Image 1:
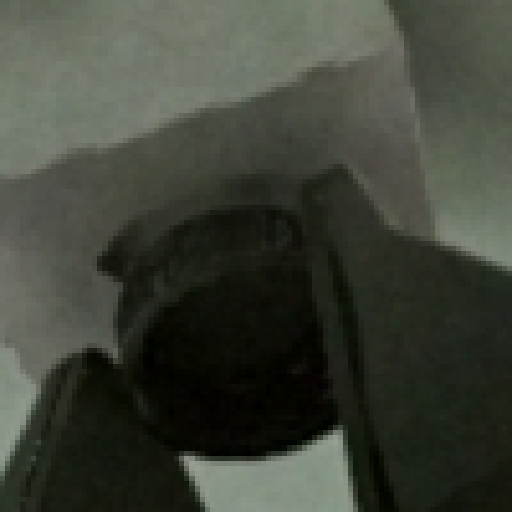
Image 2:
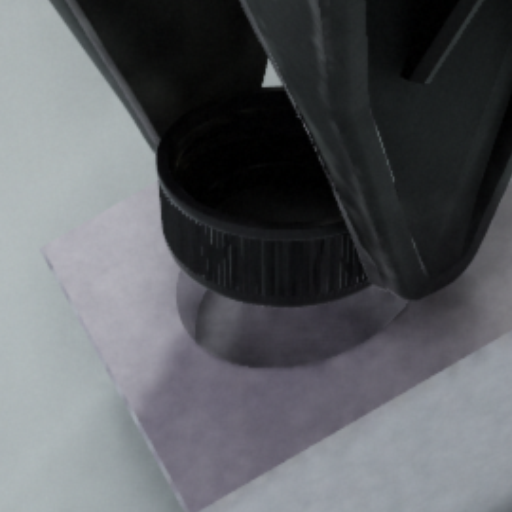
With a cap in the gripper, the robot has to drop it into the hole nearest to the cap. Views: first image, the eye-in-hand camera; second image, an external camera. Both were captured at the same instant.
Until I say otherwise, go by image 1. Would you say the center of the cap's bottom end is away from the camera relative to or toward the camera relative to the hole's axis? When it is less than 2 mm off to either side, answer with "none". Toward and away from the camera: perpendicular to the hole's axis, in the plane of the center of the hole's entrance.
none

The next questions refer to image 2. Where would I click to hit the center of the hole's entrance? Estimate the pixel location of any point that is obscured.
[298, 265]

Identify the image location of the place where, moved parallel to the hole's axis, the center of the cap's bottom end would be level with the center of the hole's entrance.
[297, 267]

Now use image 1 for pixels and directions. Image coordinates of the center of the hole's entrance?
[225, 261]

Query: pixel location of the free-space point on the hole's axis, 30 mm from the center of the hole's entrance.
[294, 477]

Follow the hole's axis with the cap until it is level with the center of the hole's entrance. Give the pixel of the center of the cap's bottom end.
[226, 262]

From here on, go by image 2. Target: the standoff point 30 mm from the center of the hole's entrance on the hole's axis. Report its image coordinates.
[222, 88]

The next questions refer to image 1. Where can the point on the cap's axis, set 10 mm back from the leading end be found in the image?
[253, 352]

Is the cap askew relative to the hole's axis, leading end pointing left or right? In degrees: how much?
Right, 0.9 degrees

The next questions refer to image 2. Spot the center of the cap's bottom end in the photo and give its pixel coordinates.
[284, 237]

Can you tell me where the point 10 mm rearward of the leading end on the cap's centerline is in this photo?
[284, 169]

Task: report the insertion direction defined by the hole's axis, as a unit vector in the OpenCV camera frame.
[0.38, 0.67, 0.64]

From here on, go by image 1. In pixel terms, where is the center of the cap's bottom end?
[238, 299]

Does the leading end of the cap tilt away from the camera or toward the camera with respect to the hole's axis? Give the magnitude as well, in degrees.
Away, 18.6 degrees

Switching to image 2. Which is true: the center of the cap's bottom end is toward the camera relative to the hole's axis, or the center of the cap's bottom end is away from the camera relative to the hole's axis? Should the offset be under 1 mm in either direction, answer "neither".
neither

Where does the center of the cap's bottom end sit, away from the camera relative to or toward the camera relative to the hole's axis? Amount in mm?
Toward, 0.1 mm

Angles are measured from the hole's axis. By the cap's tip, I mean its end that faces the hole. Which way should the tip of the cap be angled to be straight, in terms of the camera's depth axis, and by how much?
Away from the camera, 3.8°

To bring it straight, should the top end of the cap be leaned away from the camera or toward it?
Lean it 3.8 degrees toward the camera.
